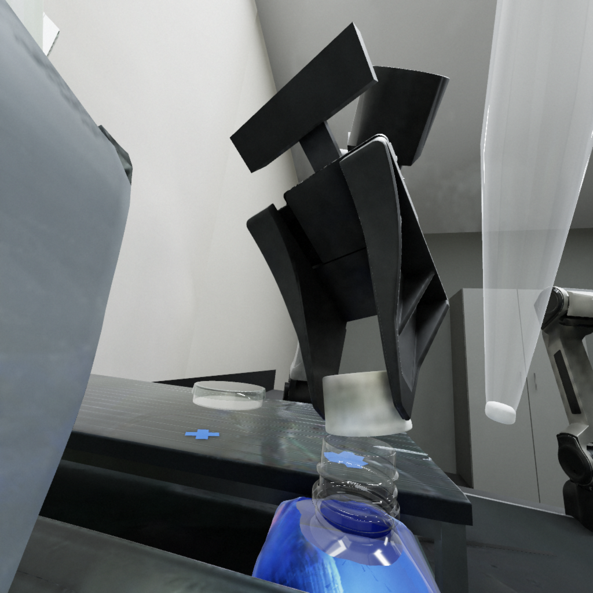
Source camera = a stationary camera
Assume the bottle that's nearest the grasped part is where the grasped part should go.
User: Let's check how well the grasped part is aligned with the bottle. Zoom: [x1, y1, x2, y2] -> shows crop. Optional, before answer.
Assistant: [300, 350, 460, 510]
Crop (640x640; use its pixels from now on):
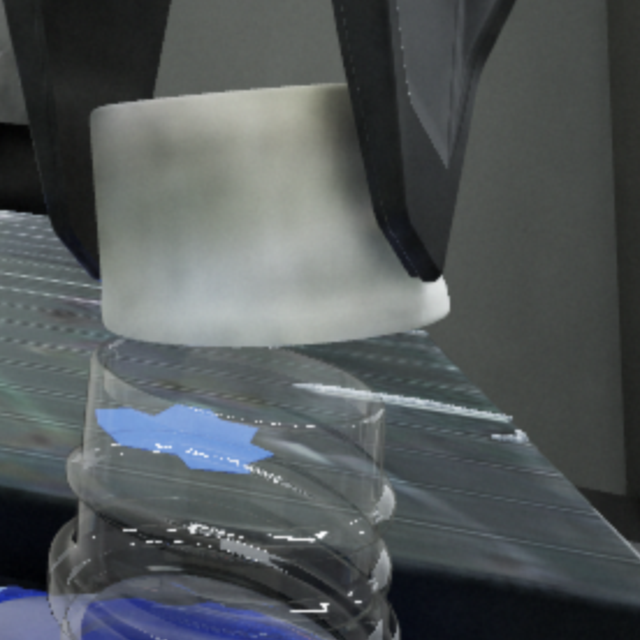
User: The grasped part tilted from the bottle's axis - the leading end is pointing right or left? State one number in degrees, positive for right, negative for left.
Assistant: +11
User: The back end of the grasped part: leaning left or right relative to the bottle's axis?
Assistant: Left
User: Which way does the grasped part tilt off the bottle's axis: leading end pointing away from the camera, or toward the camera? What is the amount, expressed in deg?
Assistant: Toward, 3°
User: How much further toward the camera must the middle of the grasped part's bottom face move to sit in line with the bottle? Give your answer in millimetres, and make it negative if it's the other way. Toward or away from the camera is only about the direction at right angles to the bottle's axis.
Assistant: +1
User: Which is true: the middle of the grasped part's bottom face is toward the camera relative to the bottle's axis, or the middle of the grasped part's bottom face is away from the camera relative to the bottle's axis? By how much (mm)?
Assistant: Away, 1 mm
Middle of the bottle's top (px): [234, 371]
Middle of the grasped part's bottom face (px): [270, 314]
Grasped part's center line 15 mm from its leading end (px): [250, 182]
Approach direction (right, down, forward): [-0.10, 0.97, -0.24]
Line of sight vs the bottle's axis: 75°
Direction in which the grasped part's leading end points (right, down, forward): [0.08, 0.94, -0.34]
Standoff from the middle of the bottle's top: 7 mm
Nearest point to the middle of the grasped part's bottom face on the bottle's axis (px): [236, 311]
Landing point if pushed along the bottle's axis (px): [268, 374]
